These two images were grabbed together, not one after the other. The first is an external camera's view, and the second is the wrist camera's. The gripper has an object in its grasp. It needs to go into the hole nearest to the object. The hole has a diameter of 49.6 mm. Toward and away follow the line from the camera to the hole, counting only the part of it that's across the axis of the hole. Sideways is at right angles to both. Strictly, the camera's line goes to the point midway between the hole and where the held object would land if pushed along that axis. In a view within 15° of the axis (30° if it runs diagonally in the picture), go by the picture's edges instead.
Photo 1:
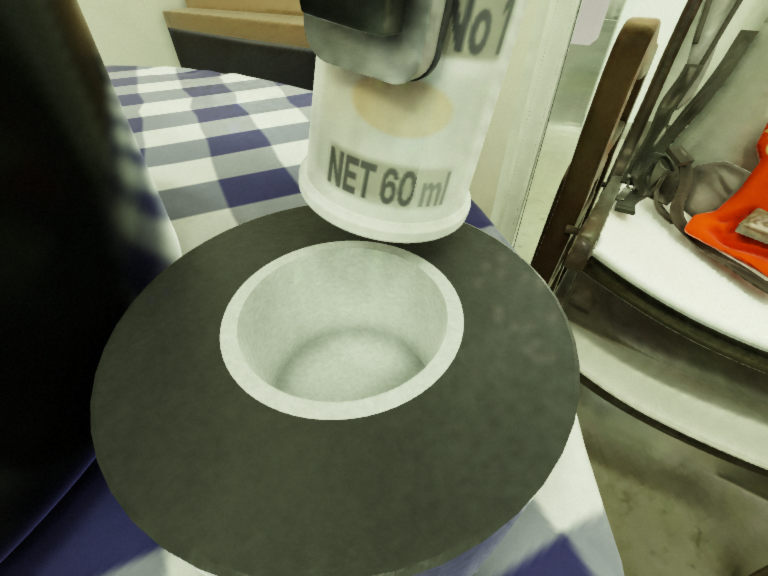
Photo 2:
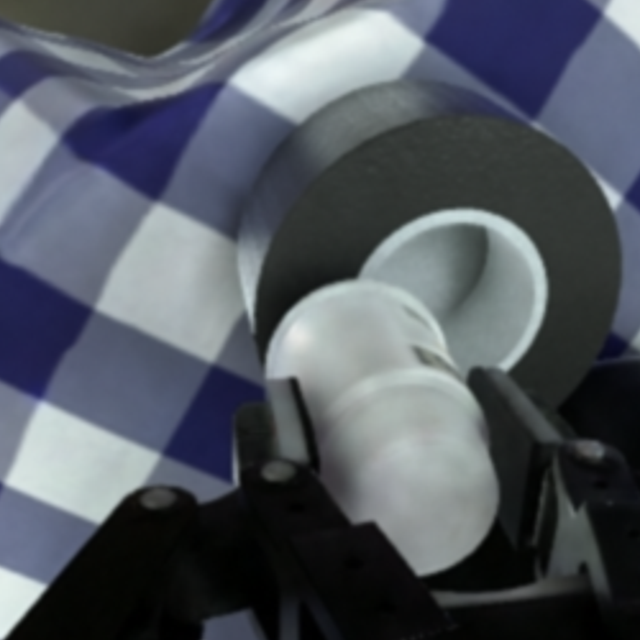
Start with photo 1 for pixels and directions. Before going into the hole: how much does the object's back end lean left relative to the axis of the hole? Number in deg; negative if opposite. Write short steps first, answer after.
Leading end at [385, 191]
20 mm back along its center line: [400, 114]
If it were straight, that would be at [385, 111]
The difference has a component of 15.1 px right
At about 4.32 px/mm, that's 15.1 / 4.32 = 3.5 mm
Its back end leans asin(3.5 / 20) = 10° that way, so its leading end points left
Answer: -10
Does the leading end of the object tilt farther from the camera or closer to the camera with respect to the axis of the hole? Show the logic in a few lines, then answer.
Leading end at [385, 191]
20 mm back along its center line: [400, 114]
If it were straight, that would be at [385, 111]
The difference has a component of 1.6 px closer to the camera
At about 1.44 px/mm, that's 1.6 / 1.44 = 1.1 mm
Its back end leans asin(1.1 / 20) = 3° that way, so its leading end points farther from the camera
Answer: farther
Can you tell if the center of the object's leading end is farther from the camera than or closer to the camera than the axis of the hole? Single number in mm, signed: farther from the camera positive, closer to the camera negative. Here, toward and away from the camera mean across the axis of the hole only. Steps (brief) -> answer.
Photo 1: leading end at [385, 191], hole at [344, 309]
Photo 2: leading end at [356, 367], hole at [450, 309]
Let g be the gap along the axis, d the offset away from photo 1's camera, and s the offset to the right in photo 1
s ≈ 11.8 mm
In photo 1 it looks 30.2 mm out along the axis: 0.7 g + 0.71 d - 0.07 s = 30.2
In photo 2 it looks -27.2 mm across the axis (right is positive): -1.0 d + 0.03 s = -27.2
Solving: g = 16.4 mm, d = 27.6 mm
Answer: +27.6
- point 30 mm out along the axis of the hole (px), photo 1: [331, 196]
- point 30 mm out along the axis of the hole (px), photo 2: [489, 367]
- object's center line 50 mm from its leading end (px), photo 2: [399, 460]
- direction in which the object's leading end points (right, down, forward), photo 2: [0.02, -0.34, 0.94]
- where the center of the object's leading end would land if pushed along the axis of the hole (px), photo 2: [343, 336]
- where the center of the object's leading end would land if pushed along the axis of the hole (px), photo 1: [385, 240]
